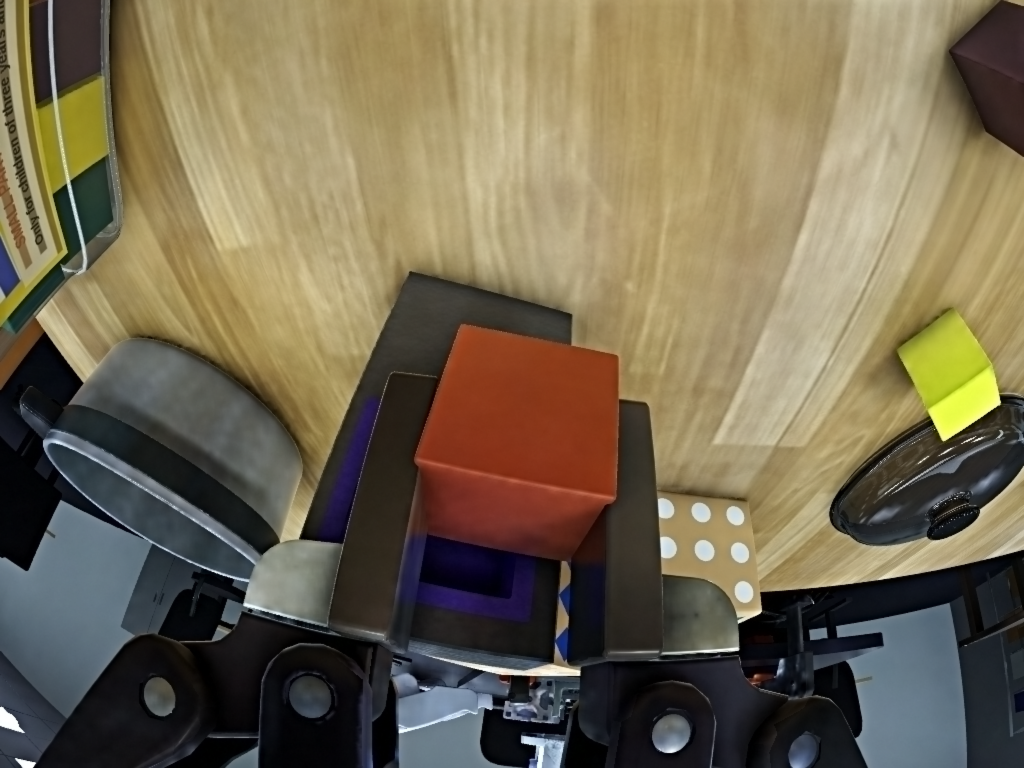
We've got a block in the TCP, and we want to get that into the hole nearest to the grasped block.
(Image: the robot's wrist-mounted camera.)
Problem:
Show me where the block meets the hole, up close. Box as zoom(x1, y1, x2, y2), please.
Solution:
zoom(280, 160, 790, 670)
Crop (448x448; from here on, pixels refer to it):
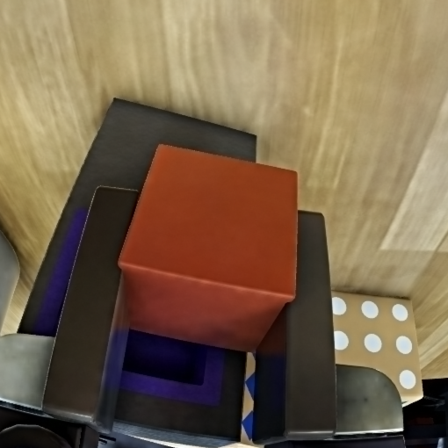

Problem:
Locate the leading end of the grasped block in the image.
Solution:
(201, 285)

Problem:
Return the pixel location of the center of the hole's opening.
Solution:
(139, 300)

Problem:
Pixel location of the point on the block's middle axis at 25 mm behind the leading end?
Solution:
(219, 211)

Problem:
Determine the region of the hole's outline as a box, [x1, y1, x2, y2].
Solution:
[46, 224, 217, 386]

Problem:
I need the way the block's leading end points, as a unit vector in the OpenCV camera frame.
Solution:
[-0.11, 0.64, 0.76]

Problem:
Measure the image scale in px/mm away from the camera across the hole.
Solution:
4.4

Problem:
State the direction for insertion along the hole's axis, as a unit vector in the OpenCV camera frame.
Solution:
[-0.25, 0.62, 0.74]

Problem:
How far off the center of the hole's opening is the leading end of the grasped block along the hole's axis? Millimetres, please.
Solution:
2.4 mm

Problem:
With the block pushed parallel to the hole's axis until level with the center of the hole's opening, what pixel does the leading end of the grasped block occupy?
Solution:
(198, 291)

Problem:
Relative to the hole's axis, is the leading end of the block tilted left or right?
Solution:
right

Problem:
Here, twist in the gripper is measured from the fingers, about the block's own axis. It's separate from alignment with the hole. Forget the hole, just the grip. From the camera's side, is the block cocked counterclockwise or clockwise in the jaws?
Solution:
clockwise

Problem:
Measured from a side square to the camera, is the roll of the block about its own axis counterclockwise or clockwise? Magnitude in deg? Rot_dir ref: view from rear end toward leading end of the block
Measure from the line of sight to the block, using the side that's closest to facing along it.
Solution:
counterclockwise, 2.5°

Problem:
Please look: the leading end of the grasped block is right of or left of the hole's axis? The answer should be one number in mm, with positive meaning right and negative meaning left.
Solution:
10.4

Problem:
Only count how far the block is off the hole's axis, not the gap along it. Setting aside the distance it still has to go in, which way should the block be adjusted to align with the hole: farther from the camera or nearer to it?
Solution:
Nearer

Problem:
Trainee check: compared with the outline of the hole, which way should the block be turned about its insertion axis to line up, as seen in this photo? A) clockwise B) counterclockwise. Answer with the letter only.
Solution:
B

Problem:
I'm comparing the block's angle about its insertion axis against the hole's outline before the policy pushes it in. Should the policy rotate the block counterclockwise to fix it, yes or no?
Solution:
Yes.
